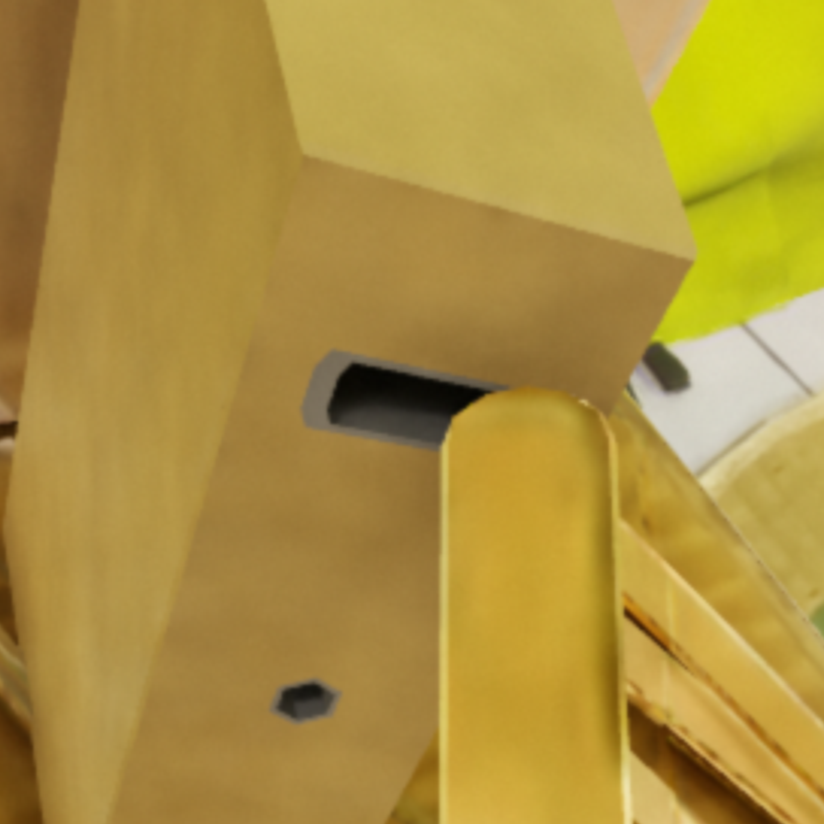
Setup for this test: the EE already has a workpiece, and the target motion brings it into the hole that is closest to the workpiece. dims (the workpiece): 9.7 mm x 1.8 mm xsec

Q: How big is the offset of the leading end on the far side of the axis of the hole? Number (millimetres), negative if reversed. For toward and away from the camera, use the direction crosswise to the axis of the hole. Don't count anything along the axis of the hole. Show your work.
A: Leading end at (528,393), hole at (429,411)
Gap along the axis ≈ 8.4 mm
Pushed straight in, it lands at (497,282)
Its miss has a component of 103.9 px closer to the camera
Scale that way ≈ 13.54 px/mm
Offset = 103.9 / 13.54 = 7.7 mm
Answer: -7.7
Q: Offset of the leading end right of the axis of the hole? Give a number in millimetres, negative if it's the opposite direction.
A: 6.0
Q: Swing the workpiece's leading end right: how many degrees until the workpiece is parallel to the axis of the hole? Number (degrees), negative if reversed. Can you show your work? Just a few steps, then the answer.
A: Leading end at (528,393)
20 mm back along its center line: (533,696)
If it were straight, that would be at (612,685)
The difference has a component of 78.4 px left
At about 19.16 px/mm, that's 78.4 / 19.16 = 4.1 mm
Its back end leans asin(4.1 / 20) = 12° that way, so its leading end points right
Answer: -12
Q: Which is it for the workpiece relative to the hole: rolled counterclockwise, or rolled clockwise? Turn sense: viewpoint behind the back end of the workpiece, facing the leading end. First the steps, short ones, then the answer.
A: Across its leading end, its midline runs from (466,394) to (591,391)
Matched to the hole, that would run from (470,372) to (585,413)
So it's rolled about 26° counterclockwise
Answer: counterclockwise
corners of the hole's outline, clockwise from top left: (344,360), (533,399), (505,456), (322,422)
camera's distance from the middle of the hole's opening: 10.7 cm
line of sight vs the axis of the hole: 45 deg
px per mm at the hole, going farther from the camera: 12.5
